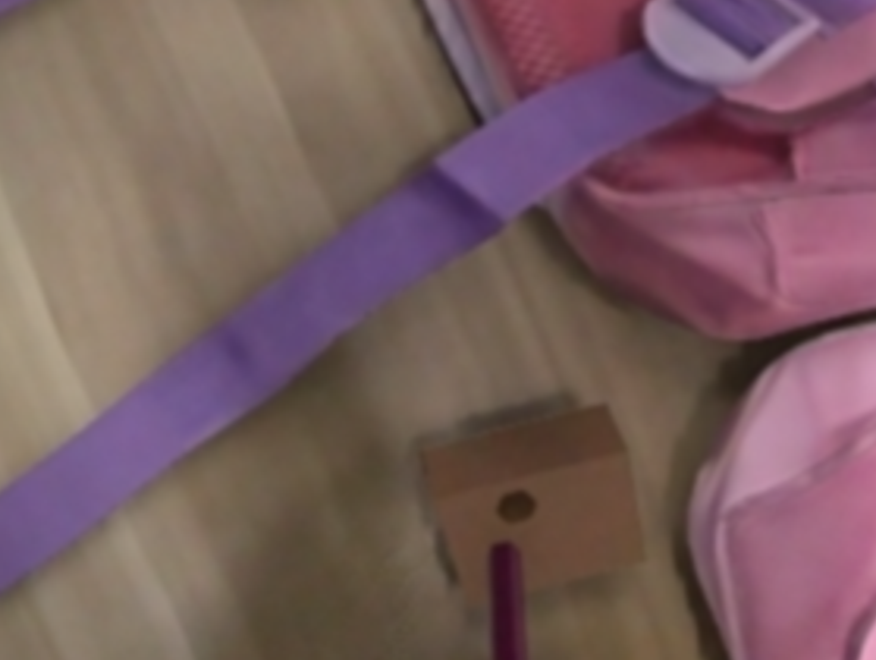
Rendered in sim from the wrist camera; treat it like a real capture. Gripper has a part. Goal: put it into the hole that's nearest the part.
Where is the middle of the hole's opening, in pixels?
(516, 507)

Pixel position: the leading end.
(503, 553)

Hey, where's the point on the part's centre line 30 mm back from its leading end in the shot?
(507, 629)

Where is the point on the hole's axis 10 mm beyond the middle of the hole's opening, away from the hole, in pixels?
(523, 531)

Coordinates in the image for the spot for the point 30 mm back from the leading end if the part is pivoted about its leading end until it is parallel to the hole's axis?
(525, 636)

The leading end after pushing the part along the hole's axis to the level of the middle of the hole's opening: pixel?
(496, 525)

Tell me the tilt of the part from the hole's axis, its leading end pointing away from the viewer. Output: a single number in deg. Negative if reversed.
6.1

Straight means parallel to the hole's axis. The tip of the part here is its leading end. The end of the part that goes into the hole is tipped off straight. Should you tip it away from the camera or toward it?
toward

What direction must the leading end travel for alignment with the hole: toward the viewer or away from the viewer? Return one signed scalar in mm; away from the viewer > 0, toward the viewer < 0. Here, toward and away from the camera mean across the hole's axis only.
-4

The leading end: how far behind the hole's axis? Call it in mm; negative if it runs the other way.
4
